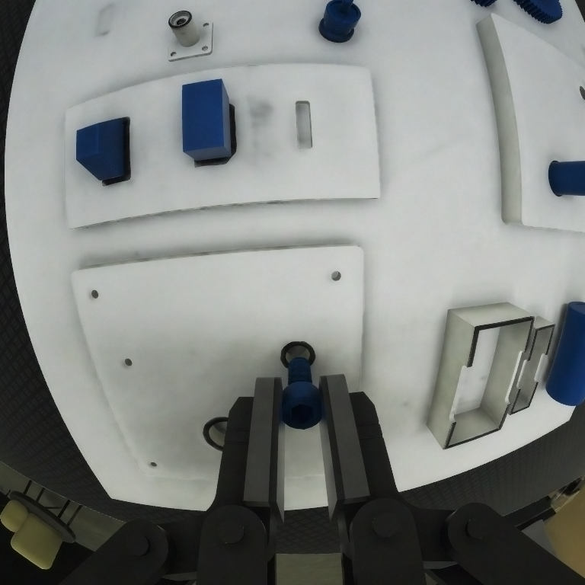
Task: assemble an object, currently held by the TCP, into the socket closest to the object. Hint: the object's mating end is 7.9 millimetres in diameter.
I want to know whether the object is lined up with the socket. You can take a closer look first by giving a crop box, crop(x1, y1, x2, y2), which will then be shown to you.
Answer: crop(220, 320, 330, 430)
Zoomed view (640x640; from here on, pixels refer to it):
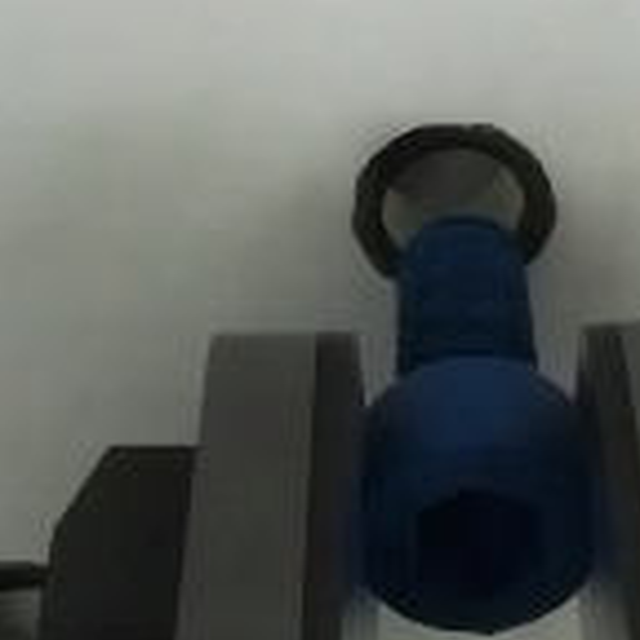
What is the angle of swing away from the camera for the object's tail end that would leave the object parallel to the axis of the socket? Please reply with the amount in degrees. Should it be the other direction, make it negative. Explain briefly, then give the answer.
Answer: Leading end at (461, 266)
20 mm back along its center line: (471, 452)
If it were straight, that would be at (497, 454)
The difference has a component of 6.7 px towards the camera
At about 14.94 px/mm, that's 6.7 / 14.94 = 0.4 mm
Its tail end leans asin(0.4 / 20) = 1° that way, so its leading end points away from the camera
=> 1
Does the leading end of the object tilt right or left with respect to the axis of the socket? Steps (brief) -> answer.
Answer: Leading end at (461, 266)
20 mm back along its center line: (471, 452)
If it were straight, that would be at (497, 454)
The difference has a component of 24.3 px left
At about 19.31 px/mm, that's 24.3 / 19.31 = 1.3 mm
Its tail end leans asin(1.3 / 20) = 4° that way, so its leading end points right
=> right
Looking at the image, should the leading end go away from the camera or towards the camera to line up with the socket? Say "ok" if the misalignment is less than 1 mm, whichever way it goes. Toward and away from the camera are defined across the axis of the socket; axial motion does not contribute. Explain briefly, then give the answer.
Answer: Leading end at (461, 266), socket at (453, 211)
Gap along the axis ≈ 2.2 mm
Pushed straight in, it lands at (458, 249)
Its miss has a component of 37.4 px away from the camera
Scale that way ≈ 13.59 px/mm
Offset = 37.4 / 13.59 = 2.8 mm
=> towards
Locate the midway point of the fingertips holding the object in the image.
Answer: (476, 547)
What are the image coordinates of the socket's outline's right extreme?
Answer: (524, 198)
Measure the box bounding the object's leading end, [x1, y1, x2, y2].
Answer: [397, 210, 524, 319]
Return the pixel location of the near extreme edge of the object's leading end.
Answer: (450, 211)
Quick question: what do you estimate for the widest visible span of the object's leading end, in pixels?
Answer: 127 px
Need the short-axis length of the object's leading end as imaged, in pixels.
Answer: 108 px
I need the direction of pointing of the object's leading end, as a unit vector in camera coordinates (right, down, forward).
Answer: [-0.01, -0.26, 0.97]
